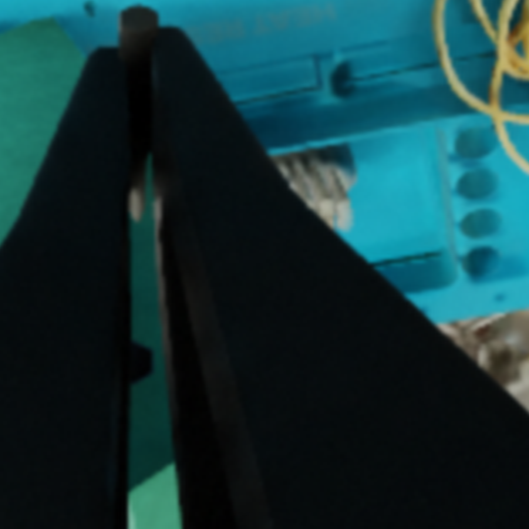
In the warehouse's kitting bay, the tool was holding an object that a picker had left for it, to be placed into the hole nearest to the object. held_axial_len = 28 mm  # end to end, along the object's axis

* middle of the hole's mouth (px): (133, 362)
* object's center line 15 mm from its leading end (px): (138, 113)
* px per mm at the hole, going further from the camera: 7.6
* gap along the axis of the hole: 32.9 mm
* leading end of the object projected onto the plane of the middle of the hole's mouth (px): (168, 409)
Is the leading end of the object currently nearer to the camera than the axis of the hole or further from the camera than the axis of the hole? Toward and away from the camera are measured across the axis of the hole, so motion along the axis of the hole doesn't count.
nearer
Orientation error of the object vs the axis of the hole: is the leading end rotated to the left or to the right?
left
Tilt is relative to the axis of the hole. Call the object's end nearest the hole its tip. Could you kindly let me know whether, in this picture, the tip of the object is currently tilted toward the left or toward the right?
The tip is tilted toward the left.
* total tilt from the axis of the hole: 7°
